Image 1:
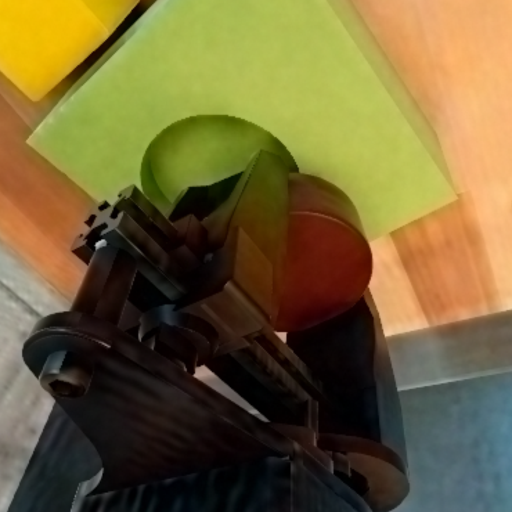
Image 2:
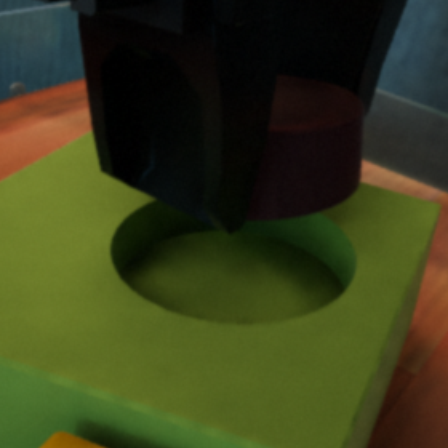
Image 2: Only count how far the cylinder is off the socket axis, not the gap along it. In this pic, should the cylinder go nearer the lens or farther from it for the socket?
Nearer
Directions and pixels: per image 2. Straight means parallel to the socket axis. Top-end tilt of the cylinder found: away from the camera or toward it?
The top end is tilted 6° away from the camera.
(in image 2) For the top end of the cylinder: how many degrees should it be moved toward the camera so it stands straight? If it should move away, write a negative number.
+6°
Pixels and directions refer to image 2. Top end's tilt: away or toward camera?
away
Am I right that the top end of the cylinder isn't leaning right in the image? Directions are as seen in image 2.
Yes
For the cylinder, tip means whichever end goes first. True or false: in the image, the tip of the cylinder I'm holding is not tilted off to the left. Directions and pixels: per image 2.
True
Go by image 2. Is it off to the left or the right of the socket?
right
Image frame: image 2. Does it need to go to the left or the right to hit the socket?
left
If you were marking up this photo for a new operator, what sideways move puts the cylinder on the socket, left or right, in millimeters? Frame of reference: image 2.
Left, 2.4 mm
